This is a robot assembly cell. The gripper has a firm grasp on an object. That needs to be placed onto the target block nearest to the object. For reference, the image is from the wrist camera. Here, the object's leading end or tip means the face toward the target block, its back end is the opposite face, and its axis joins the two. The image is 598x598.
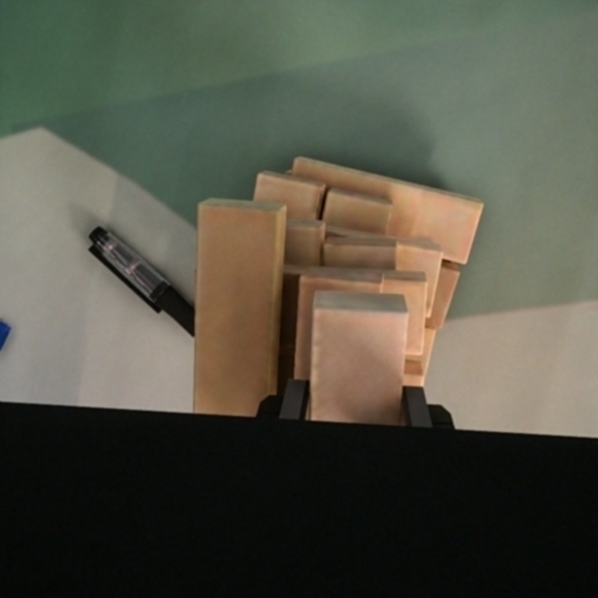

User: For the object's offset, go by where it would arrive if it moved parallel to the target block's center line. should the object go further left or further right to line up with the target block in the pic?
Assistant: further left

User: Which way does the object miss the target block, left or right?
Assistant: right

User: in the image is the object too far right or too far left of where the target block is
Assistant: too far right

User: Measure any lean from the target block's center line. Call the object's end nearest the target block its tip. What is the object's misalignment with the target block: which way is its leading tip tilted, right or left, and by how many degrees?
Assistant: Left, 5 degrees

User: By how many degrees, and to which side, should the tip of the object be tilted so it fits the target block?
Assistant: 5° to the right

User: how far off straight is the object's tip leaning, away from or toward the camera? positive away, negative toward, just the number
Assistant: -5°

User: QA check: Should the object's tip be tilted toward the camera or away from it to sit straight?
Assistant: The tip should be tilted 5° away from the camera.
